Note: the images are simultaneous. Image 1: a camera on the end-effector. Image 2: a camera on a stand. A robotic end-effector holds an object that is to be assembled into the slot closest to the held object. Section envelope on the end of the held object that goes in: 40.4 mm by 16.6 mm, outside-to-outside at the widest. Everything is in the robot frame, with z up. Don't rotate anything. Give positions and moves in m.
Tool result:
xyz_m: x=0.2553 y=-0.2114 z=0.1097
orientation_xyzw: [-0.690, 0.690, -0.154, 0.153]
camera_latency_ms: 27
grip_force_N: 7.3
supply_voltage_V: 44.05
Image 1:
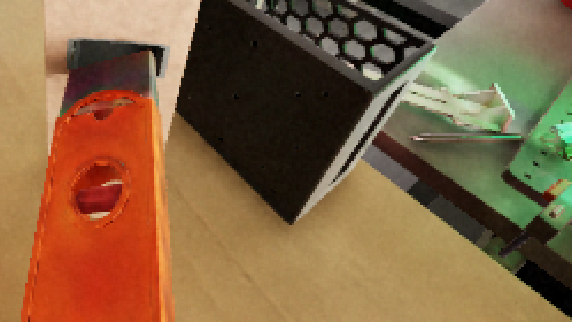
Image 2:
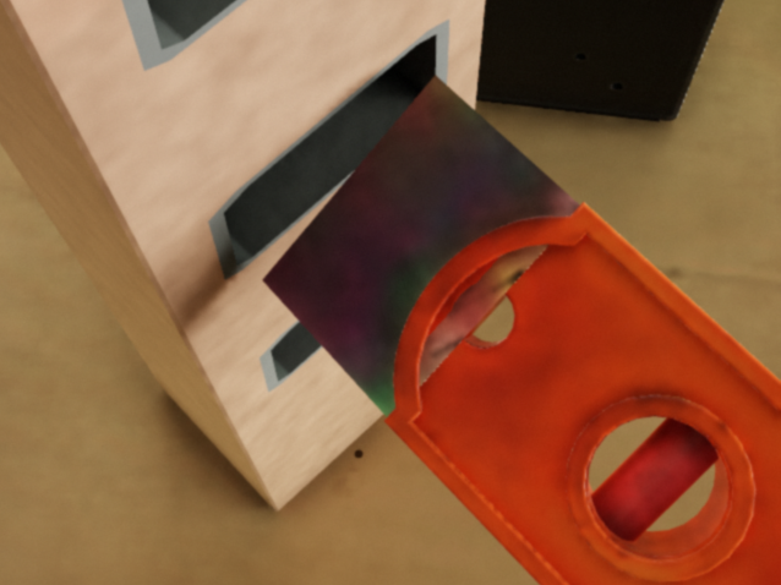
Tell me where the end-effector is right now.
x=0.2553 y=-0.2114 z=0.1097
